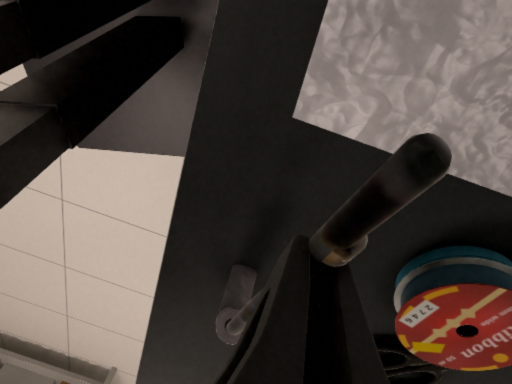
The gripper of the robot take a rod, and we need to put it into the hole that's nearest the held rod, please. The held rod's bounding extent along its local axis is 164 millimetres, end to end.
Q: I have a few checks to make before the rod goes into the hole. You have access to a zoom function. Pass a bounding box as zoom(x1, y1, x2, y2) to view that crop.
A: zoom(180, 284, 280, 384)
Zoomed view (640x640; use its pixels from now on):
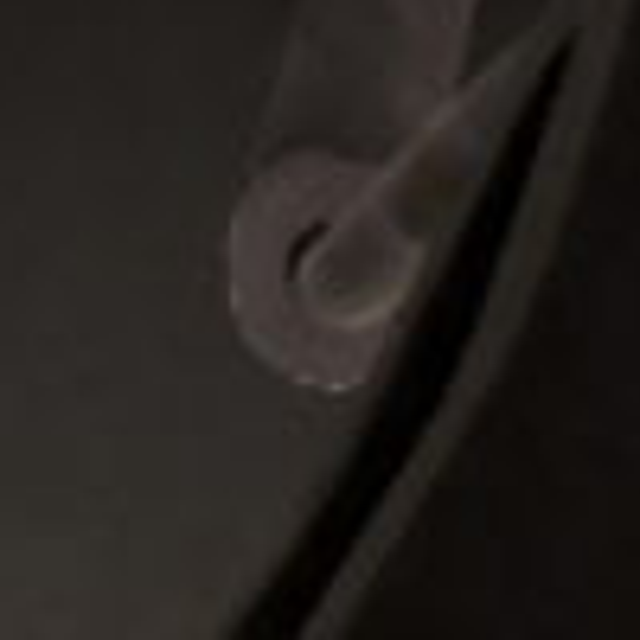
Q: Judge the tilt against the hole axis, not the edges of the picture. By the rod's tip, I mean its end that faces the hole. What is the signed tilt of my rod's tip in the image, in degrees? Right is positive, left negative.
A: -8°
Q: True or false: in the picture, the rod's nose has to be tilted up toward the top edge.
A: True
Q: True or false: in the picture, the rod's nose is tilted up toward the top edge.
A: False
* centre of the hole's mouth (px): (339, 272)
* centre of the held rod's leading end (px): (339, 287)
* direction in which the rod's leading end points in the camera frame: [-0.23, 0.47, 0.85]
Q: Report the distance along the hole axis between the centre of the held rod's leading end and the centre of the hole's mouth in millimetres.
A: Can't tell exactly when looking along the axis: probably 3 to 26 mm. A side view would settle it.
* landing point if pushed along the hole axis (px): (333, 278)
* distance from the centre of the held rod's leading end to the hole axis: 1 mm
